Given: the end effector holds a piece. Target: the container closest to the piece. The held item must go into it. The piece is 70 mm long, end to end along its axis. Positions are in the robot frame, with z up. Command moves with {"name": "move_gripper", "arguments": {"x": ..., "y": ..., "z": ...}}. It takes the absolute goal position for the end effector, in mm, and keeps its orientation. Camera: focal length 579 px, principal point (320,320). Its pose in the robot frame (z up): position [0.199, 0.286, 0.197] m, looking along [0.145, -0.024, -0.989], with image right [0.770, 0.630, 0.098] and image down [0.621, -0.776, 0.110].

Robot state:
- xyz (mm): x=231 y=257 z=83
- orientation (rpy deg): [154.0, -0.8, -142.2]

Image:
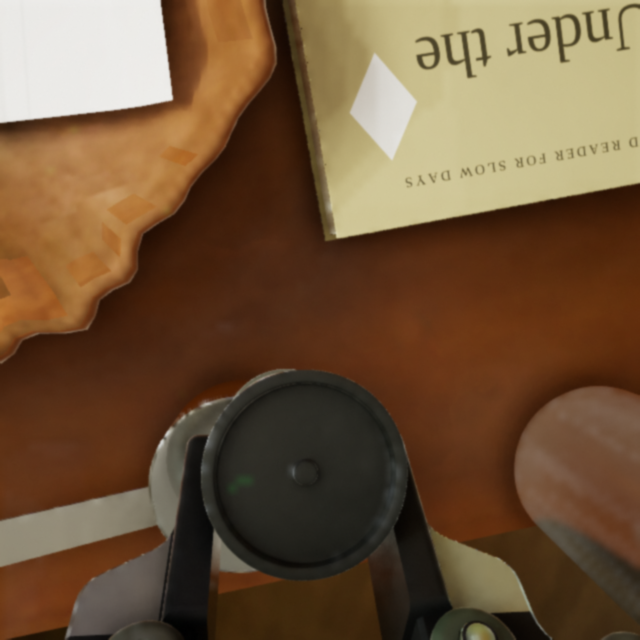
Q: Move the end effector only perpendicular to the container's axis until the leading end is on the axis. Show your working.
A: Now at x=231 y=257 z=83
Move by x=3 y=-24 z=0
x: 231 + 3 = 234
y: 257 - 24 = 233
z: 83 + 0 = 83
=> {"name": "move_gripper", "arguments": {"x": 234, "y": 233, "z": 83}}
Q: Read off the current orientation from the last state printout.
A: [154.0, -0.8, -142.2]
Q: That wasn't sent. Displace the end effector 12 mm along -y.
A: {"name": "move_gripper", "arguments": {"x": 231, "y": 245, "z": 83}}
